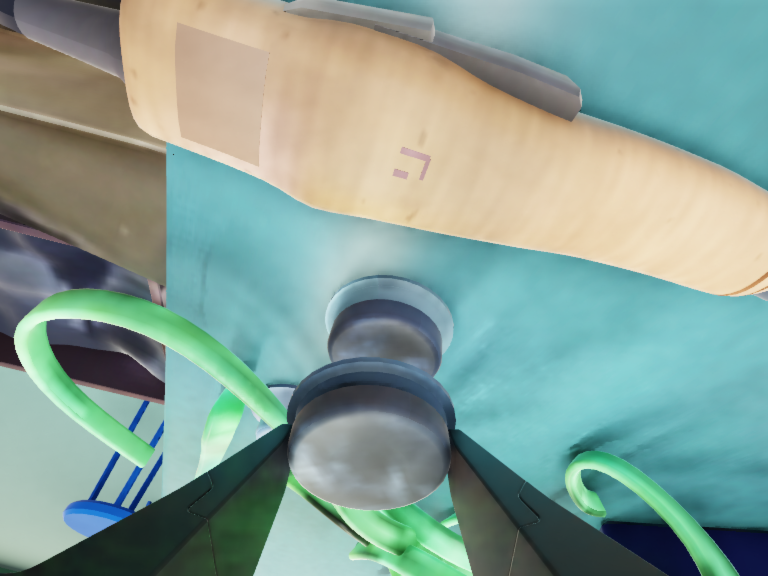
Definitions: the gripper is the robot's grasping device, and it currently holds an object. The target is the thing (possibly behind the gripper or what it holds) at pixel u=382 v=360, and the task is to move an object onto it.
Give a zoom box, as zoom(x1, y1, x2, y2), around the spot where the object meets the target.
zoom(220, 230, 510, 520)
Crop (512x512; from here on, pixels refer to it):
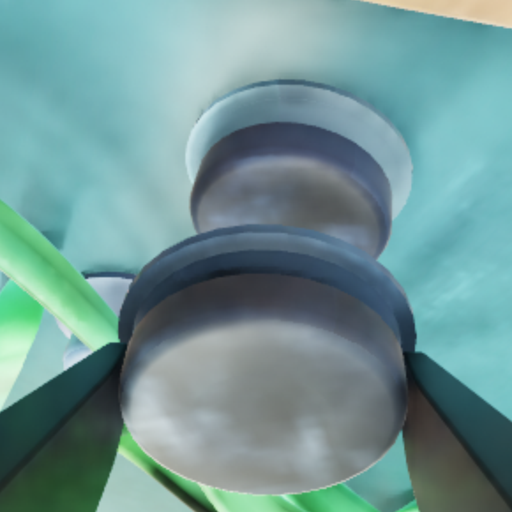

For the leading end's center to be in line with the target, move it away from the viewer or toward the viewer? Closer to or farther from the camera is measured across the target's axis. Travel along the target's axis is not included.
away

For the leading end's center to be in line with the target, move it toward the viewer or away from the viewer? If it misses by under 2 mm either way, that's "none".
away

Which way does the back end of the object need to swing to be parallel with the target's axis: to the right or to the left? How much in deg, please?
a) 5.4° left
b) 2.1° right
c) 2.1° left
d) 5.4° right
a

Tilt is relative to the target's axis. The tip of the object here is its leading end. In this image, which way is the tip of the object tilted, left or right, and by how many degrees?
Left, 5.4 degrees

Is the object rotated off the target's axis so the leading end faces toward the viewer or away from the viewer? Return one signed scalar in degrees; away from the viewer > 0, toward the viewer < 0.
+8.3

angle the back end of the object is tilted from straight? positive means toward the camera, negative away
+8.3°

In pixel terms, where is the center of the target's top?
(287, 231)

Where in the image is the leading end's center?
(267, 332)

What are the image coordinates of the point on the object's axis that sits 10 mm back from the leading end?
(265, 377)

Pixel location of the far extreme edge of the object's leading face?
(254, 421)

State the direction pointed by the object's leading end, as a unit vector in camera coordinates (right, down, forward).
[0.02, -0.53, 0.85]

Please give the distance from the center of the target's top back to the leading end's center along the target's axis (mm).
29.1

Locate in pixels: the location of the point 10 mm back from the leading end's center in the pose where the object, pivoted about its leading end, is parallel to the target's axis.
(259, 380)

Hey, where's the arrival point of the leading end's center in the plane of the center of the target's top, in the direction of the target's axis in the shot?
(287, 217)

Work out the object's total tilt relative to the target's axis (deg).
9.9
